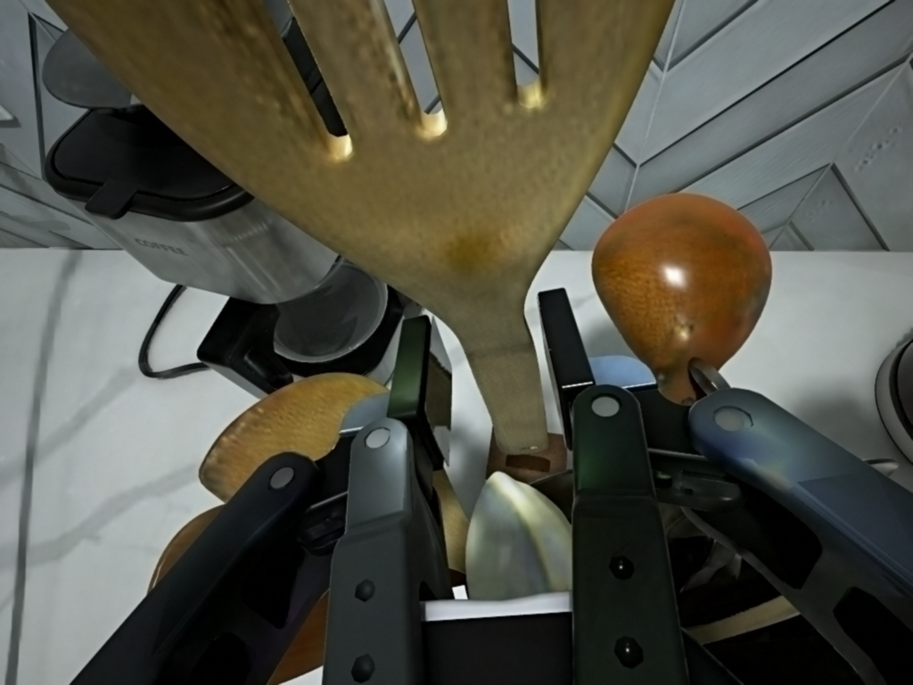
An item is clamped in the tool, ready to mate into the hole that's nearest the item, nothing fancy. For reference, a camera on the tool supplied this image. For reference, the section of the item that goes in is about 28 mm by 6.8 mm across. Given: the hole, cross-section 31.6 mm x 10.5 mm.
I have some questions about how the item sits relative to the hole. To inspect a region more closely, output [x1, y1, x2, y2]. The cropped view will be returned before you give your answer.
[450, 370, 600, 520]
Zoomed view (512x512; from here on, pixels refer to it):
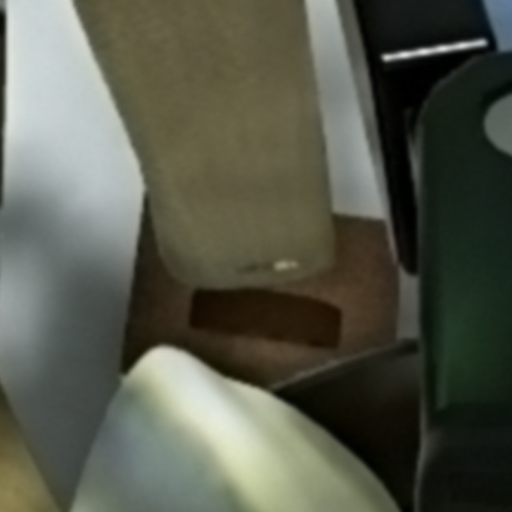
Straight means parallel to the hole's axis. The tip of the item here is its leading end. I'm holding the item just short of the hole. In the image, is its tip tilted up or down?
Up
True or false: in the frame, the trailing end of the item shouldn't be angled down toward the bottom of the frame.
True
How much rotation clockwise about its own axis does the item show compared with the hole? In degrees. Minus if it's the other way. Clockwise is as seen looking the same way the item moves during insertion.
-14.1
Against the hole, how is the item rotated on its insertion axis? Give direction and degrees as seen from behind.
Anticlockwise 14.1°
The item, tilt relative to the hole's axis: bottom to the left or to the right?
Right
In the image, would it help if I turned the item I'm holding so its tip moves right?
No
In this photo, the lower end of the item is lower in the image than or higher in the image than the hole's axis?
Lower
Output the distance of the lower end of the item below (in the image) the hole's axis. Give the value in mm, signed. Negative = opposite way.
5
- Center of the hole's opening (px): [265, 314]
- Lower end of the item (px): [259, 270]
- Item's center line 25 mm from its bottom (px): [250, 242]
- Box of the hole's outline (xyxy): [189, 286, 341, 348]
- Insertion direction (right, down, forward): [0.12, 0.48, 0.87]
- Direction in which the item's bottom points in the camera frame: [0.20, 0.40, 0.90]
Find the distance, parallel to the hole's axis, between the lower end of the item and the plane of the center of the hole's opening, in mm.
Can't tell exactly from nearly end-on: about 25 to 60 mm. A look from the side would help.
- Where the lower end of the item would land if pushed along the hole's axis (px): [254, 340]
